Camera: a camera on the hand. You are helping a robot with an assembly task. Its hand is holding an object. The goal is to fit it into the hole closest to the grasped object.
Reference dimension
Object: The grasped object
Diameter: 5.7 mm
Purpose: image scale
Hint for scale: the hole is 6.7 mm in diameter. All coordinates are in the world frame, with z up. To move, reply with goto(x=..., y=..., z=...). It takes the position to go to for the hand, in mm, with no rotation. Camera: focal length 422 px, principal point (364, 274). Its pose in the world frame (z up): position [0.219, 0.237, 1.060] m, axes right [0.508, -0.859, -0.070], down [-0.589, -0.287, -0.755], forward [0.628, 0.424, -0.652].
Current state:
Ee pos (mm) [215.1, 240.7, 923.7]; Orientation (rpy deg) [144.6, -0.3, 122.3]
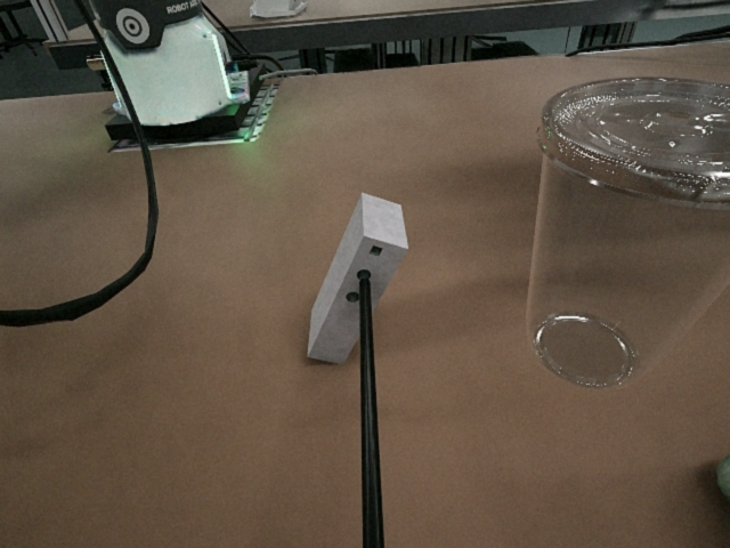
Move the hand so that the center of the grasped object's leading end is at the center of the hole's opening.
goto(x=216.8, y=241.9, z=927.2)
